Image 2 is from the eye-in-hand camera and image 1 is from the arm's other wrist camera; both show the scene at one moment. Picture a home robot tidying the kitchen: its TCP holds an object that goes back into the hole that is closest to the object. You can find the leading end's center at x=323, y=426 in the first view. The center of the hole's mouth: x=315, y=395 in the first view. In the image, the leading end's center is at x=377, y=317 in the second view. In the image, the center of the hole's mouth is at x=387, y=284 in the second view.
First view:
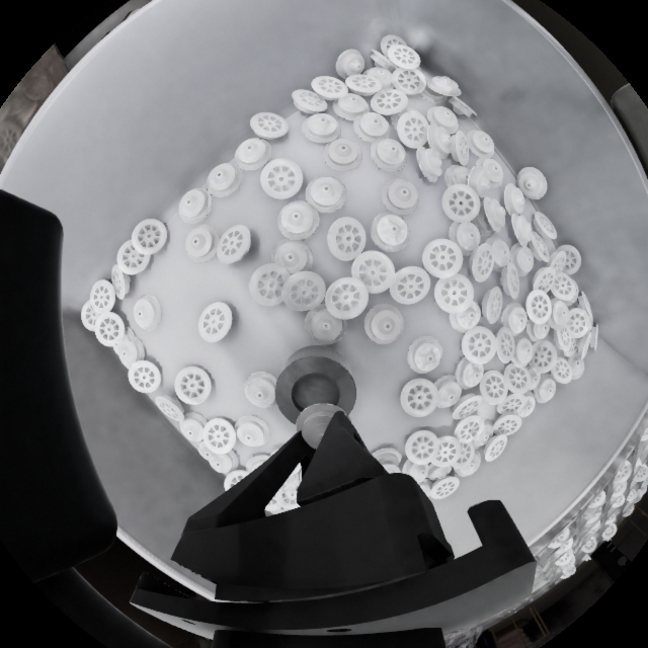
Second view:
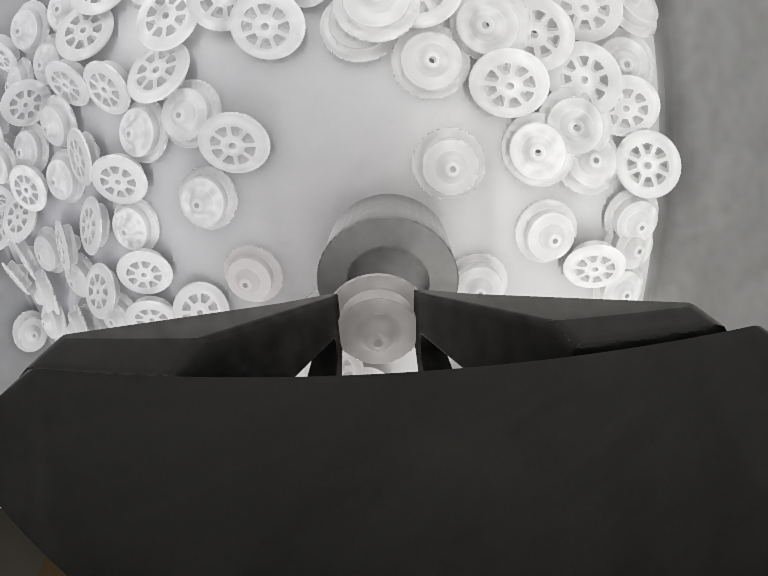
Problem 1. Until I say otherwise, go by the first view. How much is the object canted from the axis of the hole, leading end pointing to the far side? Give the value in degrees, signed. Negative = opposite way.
-2
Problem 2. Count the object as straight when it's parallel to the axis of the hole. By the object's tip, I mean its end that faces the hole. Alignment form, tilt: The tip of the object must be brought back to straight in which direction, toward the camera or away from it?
The tip must be brought back 2° away from the camera.
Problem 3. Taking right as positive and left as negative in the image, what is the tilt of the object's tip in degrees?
3°
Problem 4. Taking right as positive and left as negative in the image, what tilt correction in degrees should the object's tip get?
-3°
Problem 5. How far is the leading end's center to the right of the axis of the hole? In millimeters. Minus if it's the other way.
5.0
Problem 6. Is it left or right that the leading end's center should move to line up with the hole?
Left
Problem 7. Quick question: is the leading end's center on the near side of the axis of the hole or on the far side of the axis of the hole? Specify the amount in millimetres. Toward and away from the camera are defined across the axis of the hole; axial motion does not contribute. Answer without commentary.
Far side, 4.0 mm
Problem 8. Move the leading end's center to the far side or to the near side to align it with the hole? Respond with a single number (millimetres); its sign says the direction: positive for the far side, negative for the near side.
-4.0
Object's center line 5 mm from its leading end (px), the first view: x=323, y=431
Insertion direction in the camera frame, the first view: [-0.01, -0.15, 0.99]
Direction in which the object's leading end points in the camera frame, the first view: [0.04, -0.19, 0.98]
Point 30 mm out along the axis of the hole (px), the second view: x=385, y=335
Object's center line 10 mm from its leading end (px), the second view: x=378, y=339
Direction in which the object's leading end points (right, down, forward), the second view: [-0.03, -0.48, 0.88]
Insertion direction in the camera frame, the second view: [0.03, -0.48, 0.87]
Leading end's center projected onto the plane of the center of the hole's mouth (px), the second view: x=381, y=269
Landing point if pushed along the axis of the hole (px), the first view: x=323, y=401
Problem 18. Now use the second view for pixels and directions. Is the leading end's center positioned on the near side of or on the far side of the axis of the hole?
Near side
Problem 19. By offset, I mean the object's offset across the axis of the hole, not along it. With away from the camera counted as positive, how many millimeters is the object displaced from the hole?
-5.9 mm
